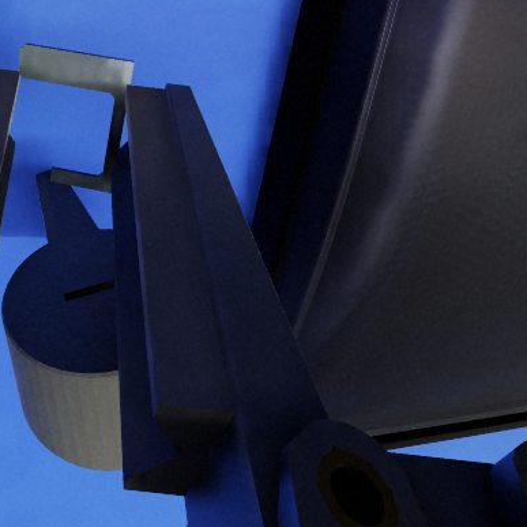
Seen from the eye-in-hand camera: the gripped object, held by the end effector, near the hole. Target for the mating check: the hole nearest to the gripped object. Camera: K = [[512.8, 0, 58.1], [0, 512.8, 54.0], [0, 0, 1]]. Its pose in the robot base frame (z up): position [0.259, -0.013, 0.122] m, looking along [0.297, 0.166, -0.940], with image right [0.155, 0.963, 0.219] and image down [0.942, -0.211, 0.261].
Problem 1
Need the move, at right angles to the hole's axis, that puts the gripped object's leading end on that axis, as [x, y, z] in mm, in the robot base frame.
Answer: [0.0, -0.4, 1.5]

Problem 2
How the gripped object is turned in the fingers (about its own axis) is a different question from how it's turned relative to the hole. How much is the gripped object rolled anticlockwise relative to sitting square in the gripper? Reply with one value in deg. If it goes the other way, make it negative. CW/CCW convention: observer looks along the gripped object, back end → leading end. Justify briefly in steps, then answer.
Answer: Across its leading end, its midline runs from (50, 179) to (111, 192)
Square in the fingers, that would run from (50, 182) to (111, 189)
So it's rolled about 8° clockwise
Final answer: -8

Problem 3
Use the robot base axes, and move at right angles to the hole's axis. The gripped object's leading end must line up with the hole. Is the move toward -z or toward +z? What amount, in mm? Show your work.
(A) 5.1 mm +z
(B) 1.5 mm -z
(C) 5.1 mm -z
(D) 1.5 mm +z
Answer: Move to the right ≈ -0.2 mm, along [0.01, 0.98, 0.18]
Move away from the viewer ≈ -1.6 mm, along [0.00, 0.18, -0.98]
z: -0.2 × 0.18 + -1.6 × -0.98 = 1.5 mm
Final answer: D

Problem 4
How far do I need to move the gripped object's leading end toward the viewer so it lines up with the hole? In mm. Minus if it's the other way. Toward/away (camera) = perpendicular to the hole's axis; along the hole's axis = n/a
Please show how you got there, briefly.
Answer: Leading end at (80, 185), hole at (95, 288)
Gap along the axis ≈ 25.1 mm
Pushed straight in, it lands at (95, 283)
Its miss has a component of 5.2 px away from the viewer
Scale that way ≈ 3.3 px/mm
Offset = 5.2 / 3.3 = 1.6 mm
Final answer: 1.6

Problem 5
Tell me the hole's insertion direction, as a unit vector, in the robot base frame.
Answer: [1.00, -0.01, 0.00]

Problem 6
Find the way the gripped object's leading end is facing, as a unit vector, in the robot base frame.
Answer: [0.96, -0.25, -0.09]

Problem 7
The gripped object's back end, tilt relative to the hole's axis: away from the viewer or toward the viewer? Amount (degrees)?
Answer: toward, 3°

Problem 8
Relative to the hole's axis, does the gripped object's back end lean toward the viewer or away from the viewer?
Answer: toward

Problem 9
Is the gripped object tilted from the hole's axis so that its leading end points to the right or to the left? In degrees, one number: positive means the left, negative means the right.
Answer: 15

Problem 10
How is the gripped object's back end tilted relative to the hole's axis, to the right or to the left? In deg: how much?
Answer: right, 15°

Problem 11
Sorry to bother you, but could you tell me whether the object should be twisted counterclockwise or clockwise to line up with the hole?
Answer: Counterclockwise

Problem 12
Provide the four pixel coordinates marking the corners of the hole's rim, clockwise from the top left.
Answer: (63, 294), (124, 276), (128, 283), (65, 301)

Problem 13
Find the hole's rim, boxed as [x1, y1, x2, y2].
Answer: [63, 276, 128, 301]

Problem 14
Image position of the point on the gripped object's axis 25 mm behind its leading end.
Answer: (97, 75)

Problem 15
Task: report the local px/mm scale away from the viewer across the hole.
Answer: 3.3

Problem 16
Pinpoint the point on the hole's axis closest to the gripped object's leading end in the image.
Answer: (80, 190)
